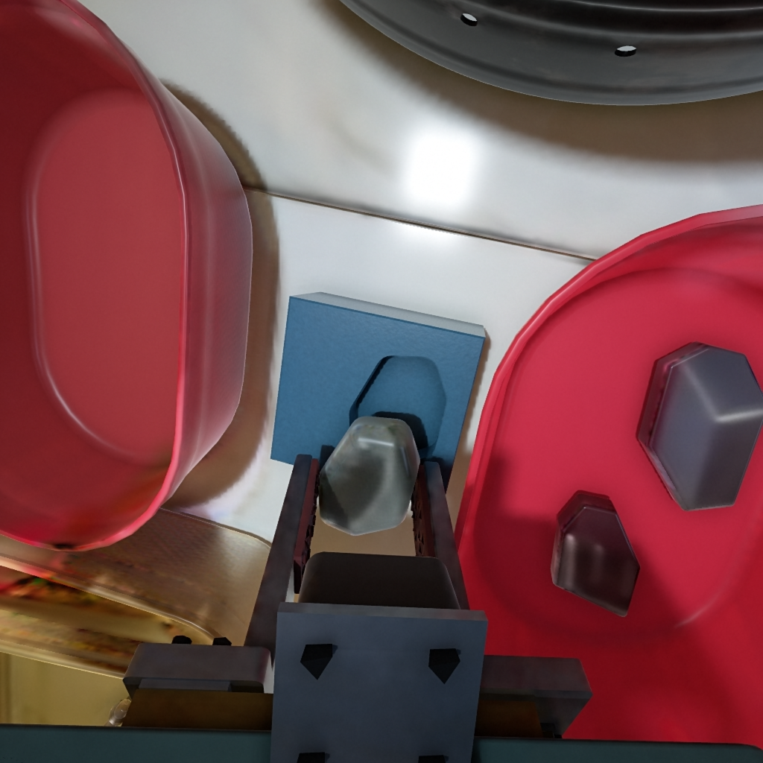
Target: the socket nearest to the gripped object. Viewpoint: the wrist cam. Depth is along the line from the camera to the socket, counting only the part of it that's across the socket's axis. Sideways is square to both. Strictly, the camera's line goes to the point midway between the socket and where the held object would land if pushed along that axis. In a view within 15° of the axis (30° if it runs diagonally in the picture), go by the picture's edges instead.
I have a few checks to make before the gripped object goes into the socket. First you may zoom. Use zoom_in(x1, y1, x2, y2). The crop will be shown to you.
zoom_in(250, 270, 550, 570)
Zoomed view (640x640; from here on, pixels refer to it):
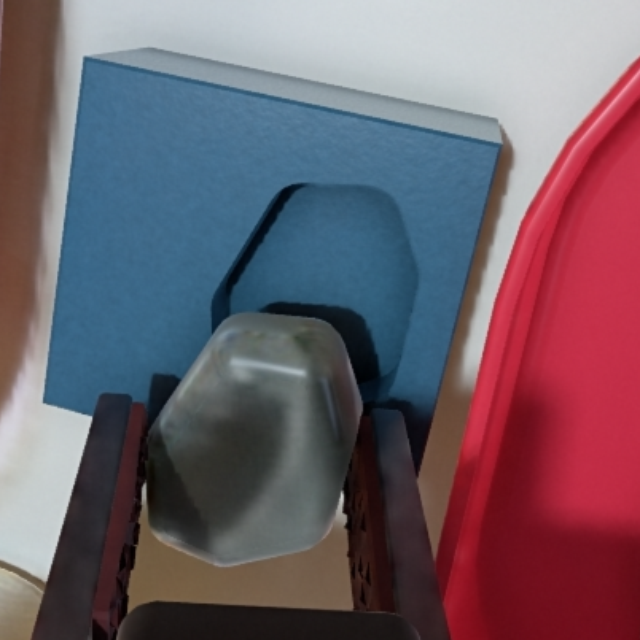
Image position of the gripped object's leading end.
[261, 412]
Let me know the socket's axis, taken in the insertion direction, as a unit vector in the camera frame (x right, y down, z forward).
[0.20, -0.24, 0.95]
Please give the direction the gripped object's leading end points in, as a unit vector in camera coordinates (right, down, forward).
[0.20, -0.33, 0.92]
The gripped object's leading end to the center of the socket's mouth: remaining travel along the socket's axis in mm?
5 mm
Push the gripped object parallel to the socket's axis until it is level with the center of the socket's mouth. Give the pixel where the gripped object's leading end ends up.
[266, 401]
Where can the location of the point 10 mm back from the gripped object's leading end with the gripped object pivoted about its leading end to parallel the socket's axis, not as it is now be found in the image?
[248, 438]
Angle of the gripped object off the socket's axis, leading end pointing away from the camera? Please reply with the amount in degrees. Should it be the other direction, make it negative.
-4
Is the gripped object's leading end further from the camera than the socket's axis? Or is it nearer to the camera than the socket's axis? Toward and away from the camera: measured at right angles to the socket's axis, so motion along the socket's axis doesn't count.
further
